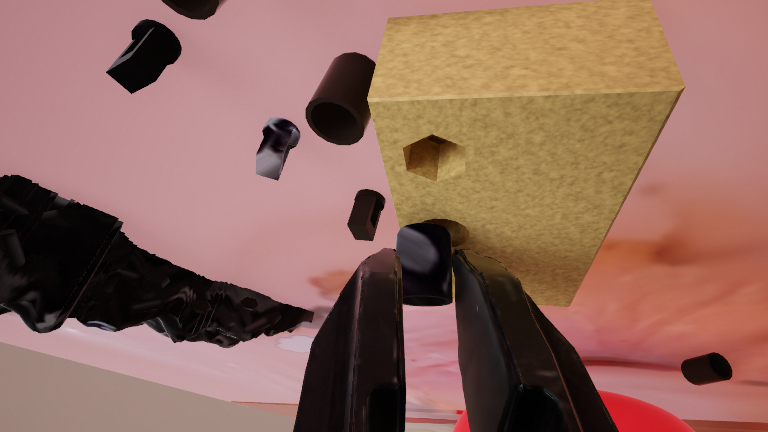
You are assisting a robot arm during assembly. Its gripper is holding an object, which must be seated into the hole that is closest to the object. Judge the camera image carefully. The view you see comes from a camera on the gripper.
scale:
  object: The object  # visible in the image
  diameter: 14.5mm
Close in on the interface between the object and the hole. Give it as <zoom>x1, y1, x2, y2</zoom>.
<zoom>350, 160, 500, 310</zoom>
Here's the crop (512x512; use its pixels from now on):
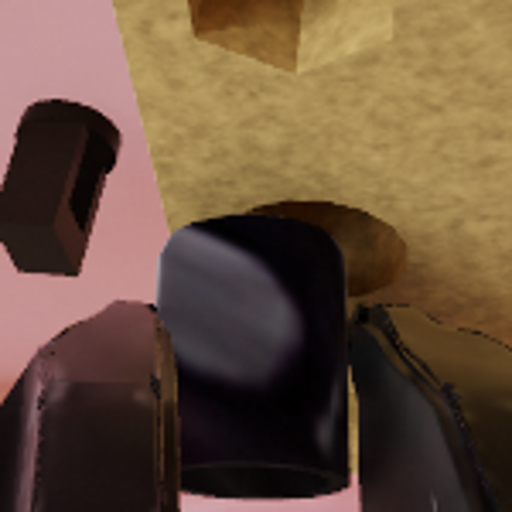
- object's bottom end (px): [251, 228]
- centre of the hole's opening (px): [313, 252]
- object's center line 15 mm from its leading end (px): [250, 415]
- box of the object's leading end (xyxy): [166, 195, 336, 256]
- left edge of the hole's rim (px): [218, 243]
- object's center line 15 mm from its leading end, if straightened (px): [231, 400]
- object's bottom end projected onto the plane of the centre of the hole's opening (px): [252, 214]
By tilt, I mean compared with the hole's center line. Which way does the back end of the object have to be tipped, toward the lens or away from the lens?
Toward the lens
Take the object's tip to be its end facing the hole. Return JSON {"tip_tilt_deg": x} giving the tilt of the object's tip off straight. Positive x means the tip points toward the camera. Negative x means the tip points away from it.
{"tip_tilt_deg": 12}
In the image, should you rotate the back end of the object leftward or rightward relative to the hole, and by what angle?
Leftward, 5°
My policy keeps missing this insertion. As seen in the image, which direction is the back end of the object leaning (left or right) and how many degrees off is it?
Right, 5 degrees
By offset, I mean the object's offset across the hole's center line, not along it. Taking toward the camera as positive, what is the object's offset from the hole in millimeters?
4.8 mm
